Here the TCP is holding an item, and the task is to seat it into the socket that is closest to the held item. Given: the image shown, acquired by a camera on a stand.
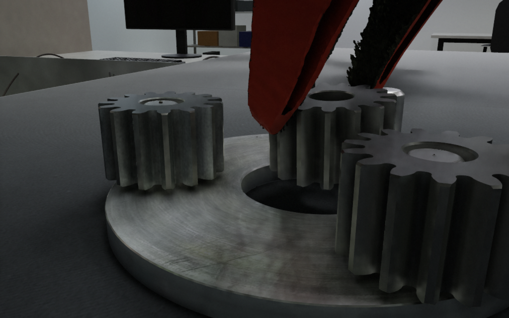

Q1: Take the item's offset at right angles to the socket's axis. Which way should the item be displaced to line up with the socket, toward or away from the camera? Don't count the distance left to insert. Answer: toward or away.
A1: toward
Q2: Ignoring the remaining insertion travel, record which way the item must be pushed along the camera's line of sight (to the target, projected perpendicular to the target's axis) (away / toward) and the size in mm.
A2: Toward, 7.1 mm
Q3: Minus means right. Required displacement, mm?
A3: 4.8 mm
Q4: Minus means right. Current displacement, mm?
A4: -4.8 mm
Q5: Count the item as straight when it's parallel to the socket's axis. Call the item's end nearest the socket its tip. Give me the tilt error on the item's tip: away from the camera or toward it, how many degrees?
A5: Away from the camera, 4°
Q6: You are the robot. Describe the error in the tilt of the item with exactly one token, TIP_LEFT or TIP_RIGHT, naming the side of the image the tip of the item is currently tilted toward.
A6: TIP_RIGHT
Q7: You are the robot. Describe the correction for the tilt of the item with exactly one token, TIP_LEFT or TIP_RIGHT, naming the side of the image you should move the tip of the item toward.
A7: TIP_LEFT
